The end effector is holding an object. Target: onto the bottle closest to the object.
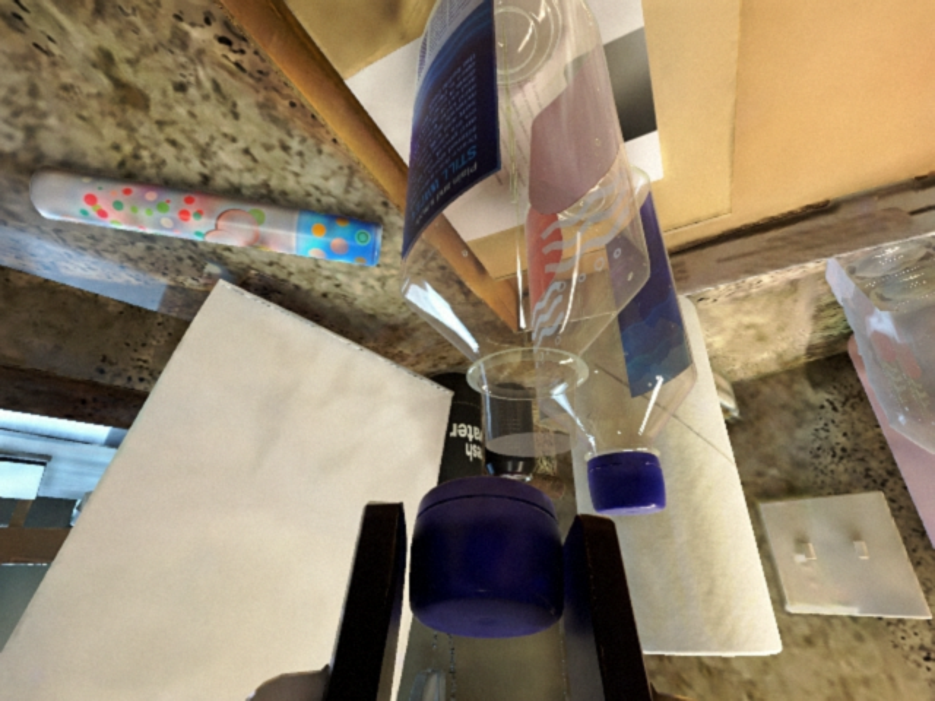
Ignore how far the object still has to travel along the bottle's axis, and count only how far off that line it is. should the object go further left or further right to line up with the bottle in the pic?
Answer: further right
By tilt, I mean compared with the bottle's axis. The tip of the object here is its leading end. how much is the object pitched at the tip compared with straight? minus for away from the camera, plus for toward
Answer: -19°
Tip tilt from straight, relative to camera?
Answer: 19° away from the camera.
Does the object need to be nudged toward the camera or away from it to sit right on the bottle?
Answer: Away from it
